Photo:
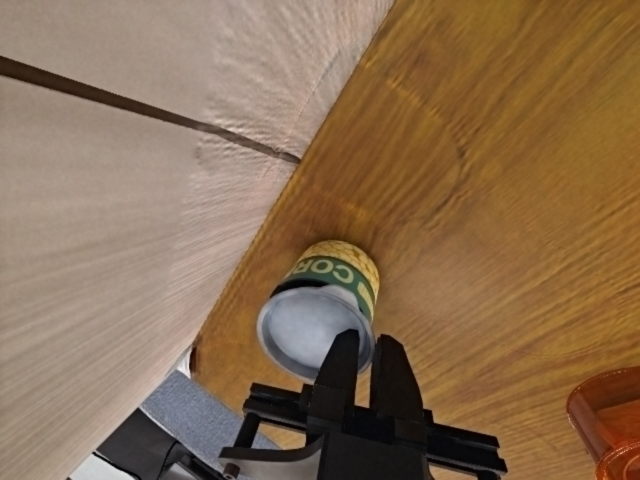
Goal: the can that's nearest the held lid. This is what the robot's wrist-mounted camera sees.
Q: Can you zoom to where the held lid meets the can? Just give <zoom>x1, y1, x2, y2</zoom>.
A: <zoom>250, 190, 430, 370</zoom>
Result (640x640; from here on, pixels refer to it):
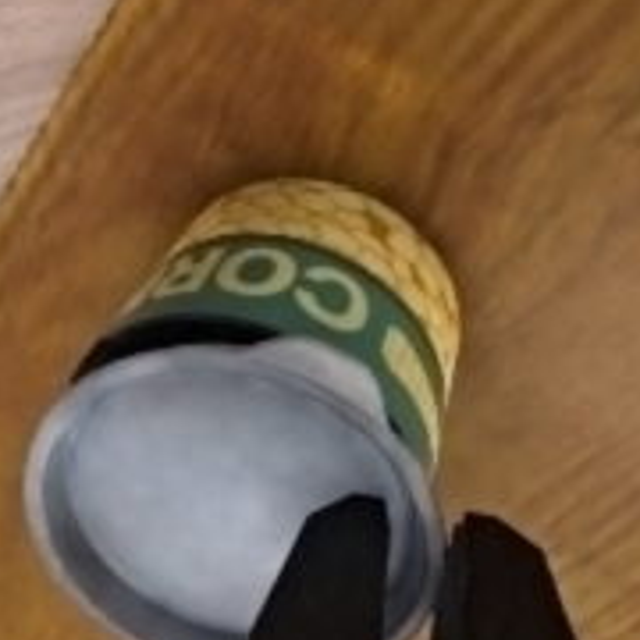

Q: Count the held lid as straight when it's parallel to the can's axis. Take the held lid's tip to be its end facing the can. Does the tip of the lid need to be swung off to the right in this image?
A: Yes.

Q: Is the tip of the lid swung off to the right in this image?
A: No.

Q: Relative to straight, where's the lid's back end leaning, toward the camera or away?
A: It's leaning toward the camera.

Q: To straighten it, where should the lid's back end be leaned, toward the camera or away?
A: It should be leaned away from the camera.

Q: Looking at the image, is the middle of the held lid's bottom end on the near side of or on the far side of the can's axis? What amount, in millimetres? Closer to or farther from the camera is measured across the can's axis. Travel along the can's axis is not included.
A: 3 mm to the near side

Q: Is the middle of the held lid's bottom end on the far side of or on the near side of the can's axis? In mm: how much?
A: 3 mm to the near side

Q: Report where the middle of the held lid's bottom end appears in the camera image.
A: (237,497)

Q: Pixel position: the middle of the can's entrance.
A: (232,476)

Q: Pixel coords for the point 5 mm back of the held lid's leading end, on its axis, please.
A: (230,519)

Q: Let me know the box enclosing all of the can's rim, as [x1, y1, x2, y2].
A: [69, 320, 414, 614]

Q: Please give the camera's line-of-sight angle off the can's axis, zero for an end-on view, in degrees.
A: 46

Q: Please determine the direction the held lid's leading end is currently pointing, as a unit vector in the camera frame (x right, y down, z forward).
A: [0.20, -0.39, 0.90]

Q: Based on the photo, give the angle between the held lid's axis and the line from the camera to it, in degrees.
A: 44

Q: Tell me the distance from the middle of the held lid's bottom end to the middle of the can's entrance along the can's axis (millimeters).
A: 6

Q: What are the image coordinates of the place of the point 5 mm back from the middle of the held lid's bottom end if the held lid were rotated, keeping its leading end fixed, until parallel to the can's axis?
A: (227,519)

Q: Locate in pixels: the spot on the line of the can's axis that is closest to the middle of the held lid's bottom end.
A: (220,502)

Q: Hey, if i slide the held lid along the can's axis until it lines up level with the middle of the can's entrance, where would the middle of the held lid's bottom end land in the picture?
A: (249,471)
